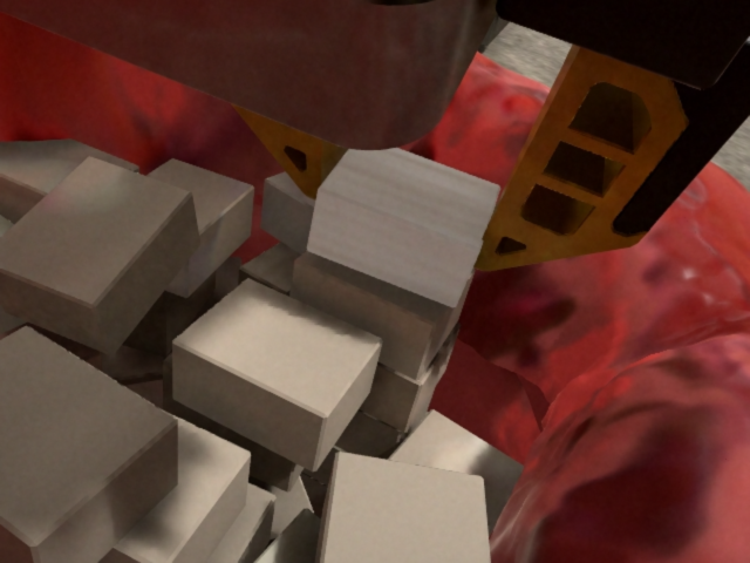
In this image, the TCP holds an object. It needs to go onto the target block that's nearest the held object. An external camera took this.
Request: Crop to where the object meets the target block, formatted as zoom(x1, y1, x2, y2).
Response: zoom(190, 100, 520, 430)
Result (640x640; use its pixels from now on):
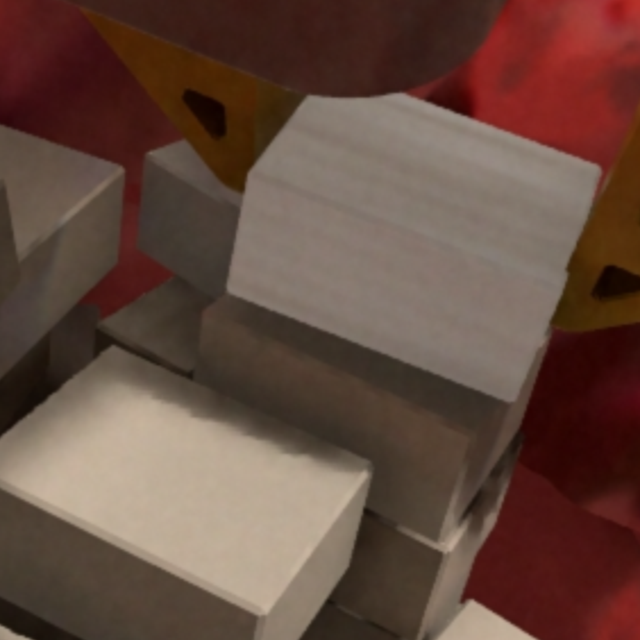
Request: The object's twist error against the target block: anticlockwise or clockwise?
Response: The twist error is anticlockwise.
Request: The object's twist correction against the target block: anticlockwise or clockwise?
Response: The twist correction is clockwise.
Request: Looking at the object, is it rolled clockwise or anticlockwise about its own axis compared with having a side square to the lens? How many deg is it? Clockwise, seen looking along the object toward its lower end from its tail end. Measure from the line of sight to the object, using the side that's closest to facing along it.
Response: clockwise, 6 degrees
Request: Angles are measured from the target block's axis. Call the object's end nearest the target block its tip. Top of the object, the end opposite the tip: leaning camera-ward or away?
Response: Camera-ward
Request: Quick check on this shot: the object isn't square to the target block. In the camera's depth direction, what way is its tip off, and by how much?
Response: Away from the camera, 6°
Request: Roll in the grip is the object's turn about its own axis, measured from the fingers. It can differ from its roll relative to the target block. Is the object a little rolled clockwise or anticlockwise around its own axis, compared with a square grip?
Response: anticlockwise
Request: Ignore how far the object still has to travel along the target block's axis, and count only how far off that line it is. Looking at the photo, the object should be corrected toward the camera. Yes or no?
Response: Yes
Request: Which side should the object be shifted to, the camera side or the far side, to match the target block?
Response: The camera side, 3.8 mm.
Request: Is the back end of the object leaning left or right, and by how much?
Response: Right, 3°
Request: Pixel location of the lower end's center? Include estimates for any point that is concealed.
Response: (399, 285)
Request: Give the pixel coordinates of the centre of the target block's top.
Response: (384, 316)
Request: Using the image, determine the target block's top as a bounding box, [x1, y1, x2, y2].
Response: [197, 218, 557, 437]
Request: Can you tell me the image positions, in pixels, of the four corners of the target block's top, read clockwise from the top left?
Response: (197, 308), (308, 218), (557, 324), (477, 437)
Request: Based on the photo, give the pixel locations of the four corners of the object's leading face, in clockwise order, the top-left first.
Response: (302, 179), (557, 276), (512, 408), (223, 294)
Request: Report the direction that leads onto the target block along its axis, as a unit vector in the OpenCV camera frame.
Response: [-0.18, 0.79, 0.59]
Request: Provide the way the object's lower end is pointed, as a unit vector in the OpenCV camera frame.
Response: [-0.22, 0.72, 0.66]
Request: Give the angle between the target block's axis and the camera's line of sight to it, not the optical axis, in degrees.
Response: 56 degrees
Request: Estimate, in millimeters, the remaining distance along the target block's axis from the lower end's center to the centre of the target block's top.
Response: 2.5 mm
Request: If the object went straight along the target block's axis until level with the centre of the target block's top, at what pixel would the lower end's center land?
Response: (395, 301)
